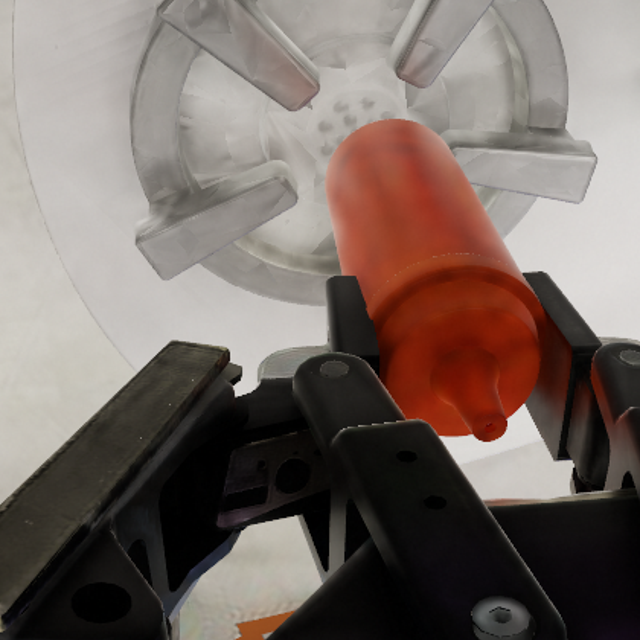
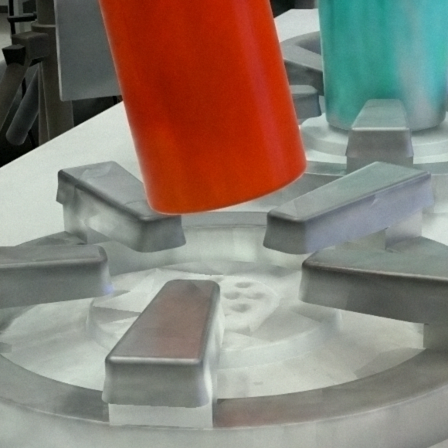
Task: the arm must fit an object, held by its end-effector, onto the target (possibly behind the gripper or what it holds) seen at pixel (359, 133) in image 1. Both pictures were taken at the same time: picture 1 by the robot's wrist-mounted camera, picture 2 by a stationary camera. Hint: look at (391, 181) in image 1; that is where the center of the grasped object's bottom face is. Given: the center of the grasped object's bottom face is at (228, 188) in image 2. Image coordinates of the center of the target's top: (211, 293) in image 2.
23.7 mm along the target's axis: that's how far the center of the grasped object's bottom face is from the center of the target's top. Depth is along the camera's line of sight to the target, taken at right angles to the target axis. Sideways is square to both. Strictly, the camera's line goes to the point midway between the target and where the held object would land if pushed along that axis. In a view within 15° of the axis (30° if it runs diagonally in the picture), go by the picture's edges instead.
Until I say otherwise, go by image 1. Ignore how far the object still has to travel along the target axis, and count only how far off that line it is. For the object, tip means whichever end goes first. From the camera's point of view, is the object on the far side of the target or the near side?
The far side

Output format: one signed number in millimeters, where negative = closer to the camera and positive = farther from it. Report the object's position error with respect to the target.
4

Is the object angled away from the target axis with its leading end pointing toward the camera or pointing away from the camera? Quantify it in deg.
13 degrees away

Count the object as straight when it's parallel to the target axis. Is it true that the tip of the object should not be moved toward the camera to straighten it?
No

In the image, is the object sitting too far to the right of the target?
Yes
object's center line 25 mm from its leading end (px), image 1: (405, 215)
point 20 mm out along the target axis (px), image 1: (373, 167)
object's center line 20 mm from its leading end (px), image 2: (205, 101)
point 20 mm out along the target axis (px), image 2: (208, 208)
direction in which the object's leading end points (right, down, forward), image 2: [0.27, 0.93, 0.24]
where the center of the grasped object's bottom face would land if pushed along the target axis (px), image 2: (231, 289)
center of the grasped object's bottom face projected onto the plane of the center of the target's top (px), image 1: (373, 139)

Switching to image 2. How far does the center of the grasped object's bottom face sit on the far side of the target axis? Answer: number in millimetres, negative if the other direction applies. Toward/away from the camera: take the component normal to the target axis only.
2

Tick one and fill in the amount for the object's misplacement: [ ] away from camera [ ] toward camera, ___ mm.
Away from camera, 2 mm

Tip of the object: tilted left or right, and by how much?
Right by 13°

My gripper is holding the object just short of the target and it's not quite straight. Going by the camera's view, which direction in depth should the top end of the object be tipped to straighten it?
Toward the camera
